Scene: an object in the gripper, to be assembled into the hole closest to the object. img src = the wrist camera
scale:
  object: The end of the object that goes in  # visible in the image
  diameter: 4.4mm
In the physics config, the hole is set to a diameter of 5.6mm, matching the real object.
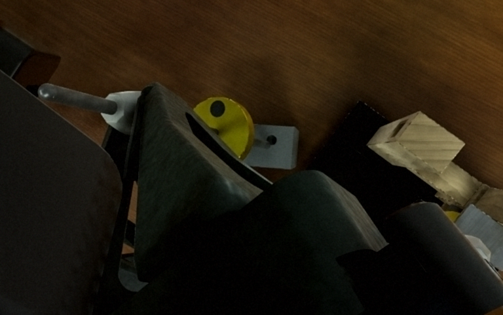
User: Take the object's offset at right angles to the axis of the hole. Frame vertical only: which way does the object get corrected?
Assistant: Toward the top
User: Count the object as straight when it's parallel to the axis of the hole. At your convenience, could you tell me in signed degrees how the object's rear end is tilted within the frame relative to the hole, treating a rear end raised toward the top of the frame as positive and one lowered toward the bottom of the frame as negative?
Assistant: +4°
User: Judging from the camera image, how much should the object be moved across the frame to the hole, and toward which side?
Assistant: 1.2 mm toward the right
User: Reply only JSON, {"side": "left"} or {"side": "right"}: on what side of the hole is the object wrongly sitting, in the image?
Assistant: {"side": "left"}
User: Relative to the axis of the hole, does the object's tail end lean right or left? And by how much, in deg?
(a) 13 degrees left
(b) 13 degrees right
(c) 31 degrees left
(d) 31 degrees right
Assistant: a
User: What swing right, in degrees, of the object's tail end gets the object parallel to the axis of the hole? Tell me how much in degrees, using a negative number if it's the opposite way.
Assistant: +13
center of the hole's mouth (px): (271, 140)
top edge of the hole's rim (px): (271, 134)
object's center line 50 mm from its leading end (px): (229, 136)
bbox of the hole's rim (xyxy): [266, 134, 276, 145]
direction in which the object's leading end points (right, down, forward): [0.38, 0.06, 0.92]
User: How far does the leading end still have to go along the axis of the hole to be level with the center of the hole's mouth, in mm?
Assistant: Can't tell exactly when looking along the axis: roughly 0 to 9 mm. A look from the side would help.
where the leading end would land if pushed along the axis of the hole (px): (269, 146)
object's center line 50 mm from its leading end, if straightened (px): (255, 144)
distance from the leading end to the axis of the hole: 3.5 mm
